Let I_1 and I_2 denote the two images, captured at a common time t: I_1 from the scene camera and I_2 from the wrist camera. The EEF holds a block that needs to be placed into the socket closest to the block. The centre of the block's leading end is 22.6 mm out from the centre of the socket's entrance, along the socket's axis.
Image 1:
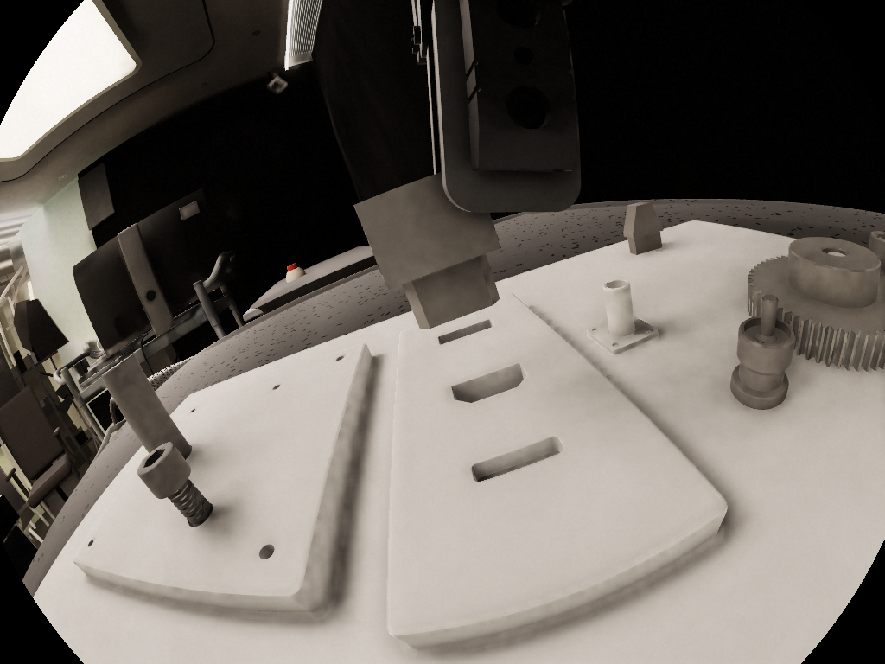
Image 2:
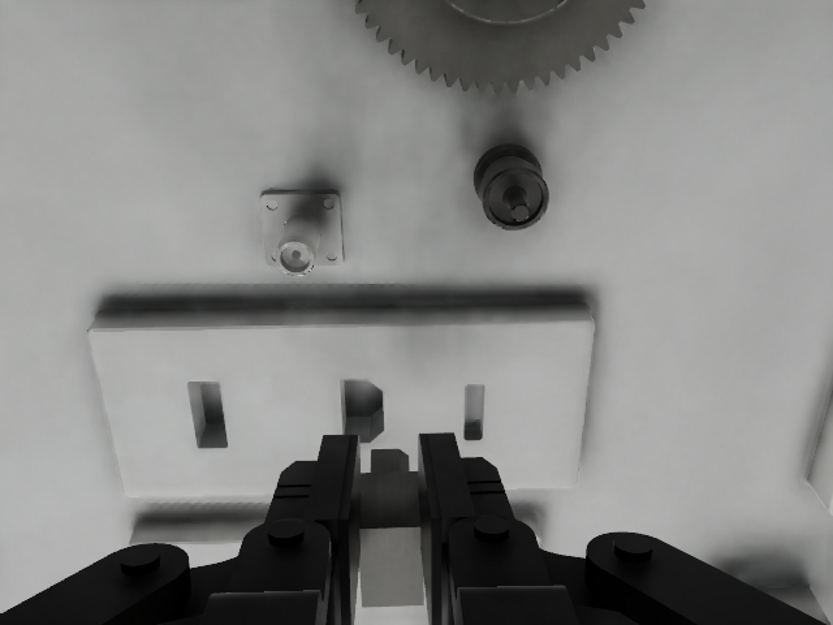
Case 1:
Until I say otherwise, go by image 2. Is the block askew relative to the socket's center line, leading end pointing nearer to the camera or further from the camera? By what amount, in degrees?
nearer, 1°

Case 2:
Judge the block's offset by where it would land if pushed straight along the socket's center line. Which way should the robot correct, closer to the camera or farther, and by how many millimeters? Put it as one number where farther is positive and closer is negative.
-1.6 mm

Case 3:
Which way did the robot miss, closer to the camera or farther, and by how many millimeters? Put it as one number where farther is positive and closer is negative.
+1.6 mm

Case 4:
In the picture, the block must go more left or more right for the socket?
More left

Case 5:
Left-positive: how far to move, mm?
7.0 mm

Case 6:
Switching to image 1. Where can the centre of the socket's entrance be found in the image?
[489, 384]

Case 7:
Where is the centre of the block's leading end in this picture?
[458, 310]

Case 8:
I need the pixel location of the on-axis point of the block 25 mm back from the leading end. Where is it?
[413, 188]

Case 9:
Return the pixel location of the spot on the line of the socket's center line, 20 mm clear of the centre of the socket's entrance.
[466, 309]

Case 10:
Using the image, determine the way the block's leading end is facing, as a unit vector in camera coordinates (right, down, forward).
[0.34, 0.87, 0.36]

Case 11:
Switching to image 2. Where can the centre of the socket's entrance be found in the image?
[362, 412]

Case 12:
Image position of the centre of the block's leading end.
[391, 478]

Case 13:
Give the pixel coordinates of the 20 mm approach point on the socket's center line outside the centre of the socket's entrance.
[359, 464]

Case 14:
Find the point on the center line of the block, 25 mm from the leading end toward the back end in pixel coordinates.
[391, 565]

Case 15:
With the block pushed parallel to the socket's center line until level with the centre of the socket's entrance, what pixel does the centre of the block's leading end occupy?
[391, 418]

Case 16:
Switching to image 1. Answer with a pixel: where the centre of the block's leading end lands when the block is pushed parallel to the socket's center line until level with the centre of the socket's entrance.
[488, 401]
